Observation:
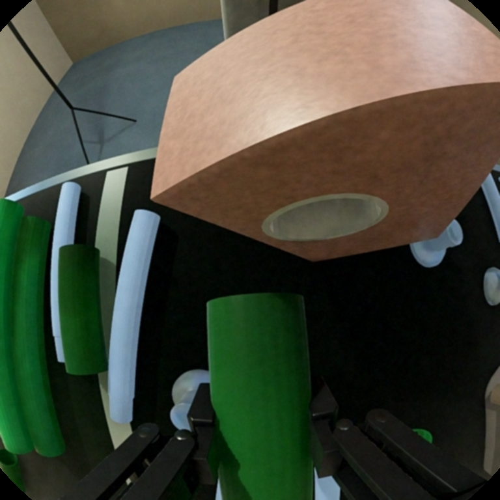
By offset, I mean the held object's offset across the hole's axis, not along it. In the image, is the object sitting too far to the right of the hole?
No

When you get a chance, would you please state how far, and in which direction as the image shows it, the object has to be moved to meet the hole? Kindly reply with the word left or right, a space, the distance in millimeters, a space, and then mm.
right 24.4 mm

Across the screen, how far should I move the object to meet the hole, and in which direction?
24.4 mm to the right

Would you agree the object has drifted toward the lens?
No

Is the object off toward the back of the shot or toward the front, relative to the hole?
Toward the back

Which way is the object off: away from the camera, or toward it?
away

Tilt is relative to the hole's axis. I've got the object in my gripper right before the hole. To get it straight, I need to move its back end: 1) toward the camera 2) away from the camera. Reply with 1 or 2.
2
